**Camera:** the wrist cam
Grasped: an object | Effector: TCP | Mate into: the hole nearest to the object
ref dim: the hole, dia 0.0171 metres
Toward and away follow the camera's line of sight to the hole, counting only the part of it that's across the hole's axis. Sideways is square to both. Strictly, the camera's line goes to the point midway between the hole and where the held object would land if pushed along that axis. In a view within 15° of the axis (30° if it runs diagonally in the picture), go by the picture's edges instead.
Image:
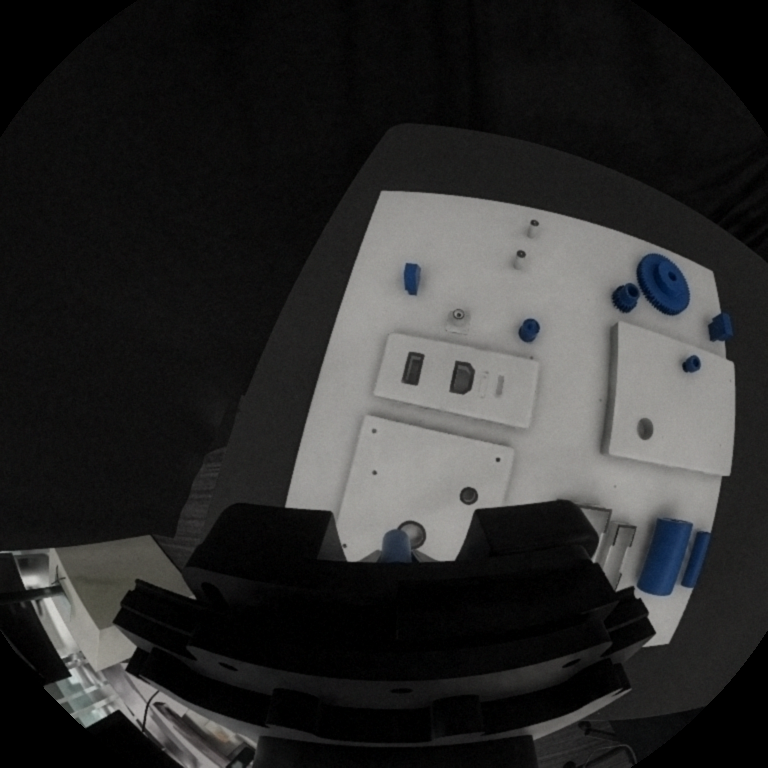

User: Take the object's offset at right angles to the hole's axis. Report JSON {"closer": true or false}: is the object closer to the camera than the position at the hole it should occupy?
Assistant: {"closer": true}
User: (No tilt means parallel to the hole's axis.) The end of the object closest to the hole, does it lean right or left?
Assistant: It leans left.
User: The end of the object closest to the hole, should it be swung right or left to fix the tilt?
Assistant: It should be swung right.
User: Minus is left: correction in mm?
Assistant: 6.7 mm
